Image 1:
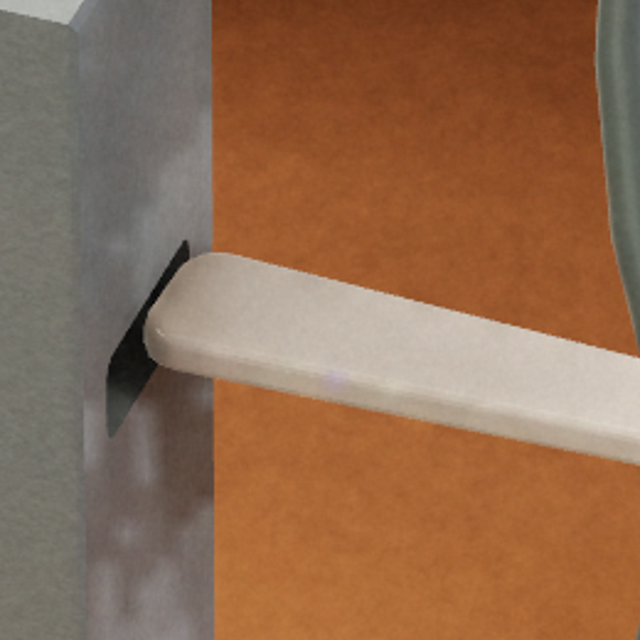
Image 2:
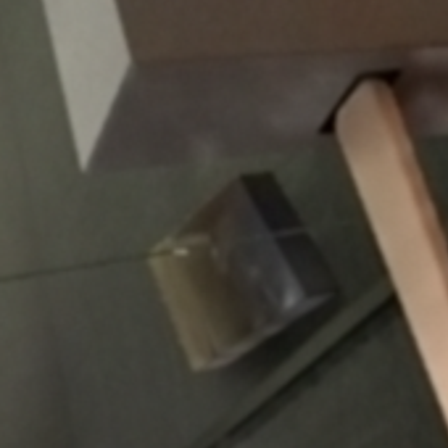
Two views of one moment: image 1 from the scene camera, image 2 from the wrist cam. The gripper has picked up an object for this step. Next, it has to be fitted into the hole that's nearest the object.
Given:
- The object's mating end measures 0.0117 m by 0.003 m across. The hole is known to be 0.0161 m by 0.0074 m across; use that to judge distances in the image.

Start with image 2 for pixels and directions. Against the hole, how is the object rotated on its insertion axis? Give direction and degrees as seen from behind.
Clockwise 3°

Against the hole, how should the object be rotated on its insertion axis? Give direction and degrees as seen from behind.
Anticlockwise 3°

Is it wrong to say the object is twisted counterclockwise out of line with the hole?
Yes

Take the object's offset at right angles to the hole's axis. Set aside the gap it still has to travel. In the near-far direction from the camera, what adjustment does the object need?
Move it farther from the camera.

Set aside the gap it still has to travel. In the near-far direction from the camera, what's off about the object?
It's too near the camera.
